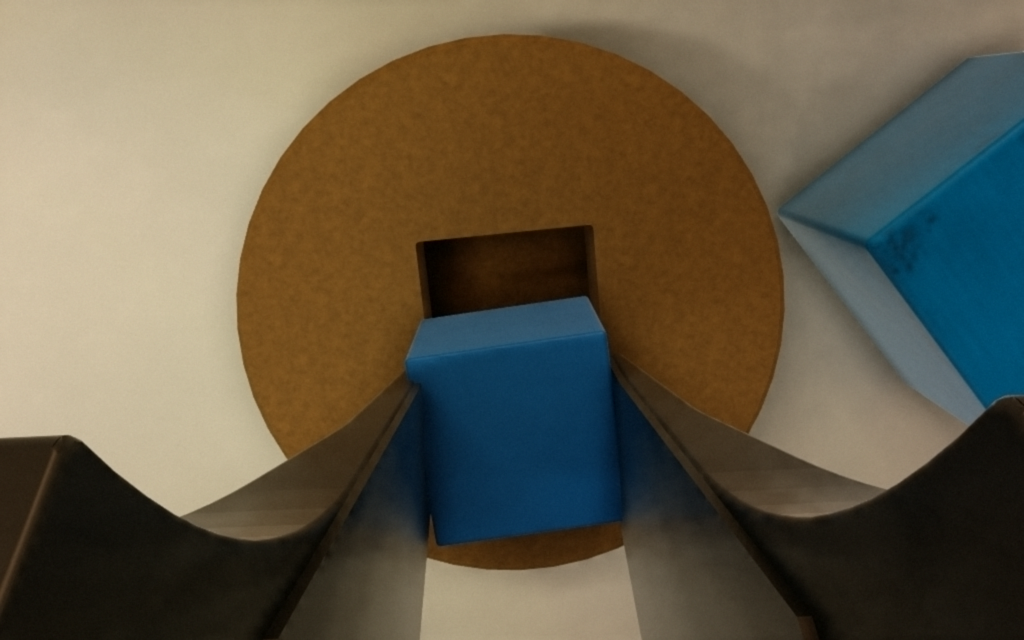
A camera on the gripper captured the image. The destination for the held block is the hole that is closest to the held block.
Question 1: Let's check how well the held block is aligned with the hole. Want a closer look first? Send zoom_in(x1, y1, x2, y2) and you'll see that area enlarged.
zoom_in(200, 30, 810, 640)
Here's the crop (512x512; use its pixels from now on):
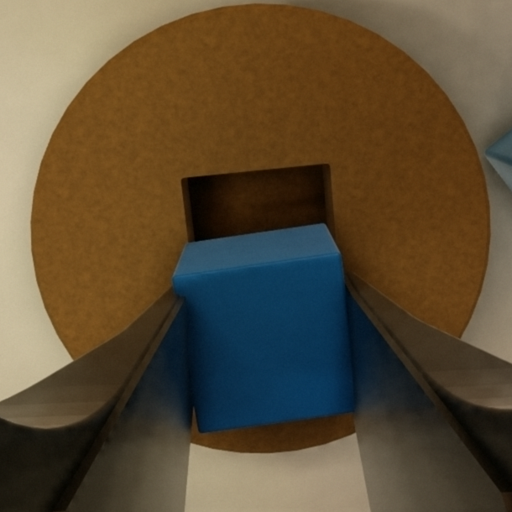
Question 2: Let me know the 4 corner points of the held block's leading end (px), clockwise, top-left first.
[184, 242], [325, 222], [342, 356], [207, 375]
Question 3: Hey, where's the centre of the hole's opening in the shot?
[262, 243]
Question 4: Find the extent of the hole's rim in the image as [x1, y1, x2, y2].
[180, 163, 340, 321]
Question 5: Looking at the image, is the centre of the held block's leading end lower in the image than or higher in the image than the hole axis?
Lower
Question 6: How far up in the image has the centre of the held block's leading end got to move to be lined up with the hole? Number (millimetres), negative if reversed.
+12.1
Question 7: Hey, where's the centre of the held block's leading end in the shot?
[265, 300]
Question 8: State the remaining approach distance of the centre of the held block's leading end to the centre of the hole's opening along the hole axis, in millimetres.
Hard to tell from nearly end-on: about 0 to 14 mm. A look from the side would help.
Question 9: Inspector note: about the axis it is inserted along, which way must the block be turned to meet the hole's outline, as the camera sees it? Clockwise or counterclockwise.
clockwise
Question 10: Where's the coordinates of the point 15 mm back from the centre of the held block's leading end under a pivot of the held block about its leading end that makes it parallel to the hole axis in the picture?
[267, 323]
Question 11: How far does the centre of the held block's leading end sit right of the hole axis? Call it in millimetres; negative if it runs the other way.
+0.6
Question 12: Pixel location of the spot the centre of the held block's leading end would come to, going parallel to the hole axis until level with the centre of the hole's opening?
[265, 299]
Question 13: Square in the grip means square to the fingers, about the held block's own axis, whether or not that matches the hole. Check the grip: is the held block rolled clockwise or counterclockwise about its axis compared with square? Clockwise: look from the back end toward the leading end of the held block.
Counterclockwise
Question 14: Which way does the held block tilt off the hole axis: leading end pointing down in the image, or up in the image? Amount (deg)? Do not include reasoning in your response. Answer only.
0.9° down
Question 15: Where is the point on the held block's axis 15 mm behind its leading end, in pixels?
[266, 322]
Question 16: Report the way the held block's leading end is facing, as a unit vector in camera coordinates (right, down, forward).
[-0.01, -0.21, 0.98]
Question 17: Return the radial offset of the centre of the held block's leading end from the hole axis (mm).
12.1
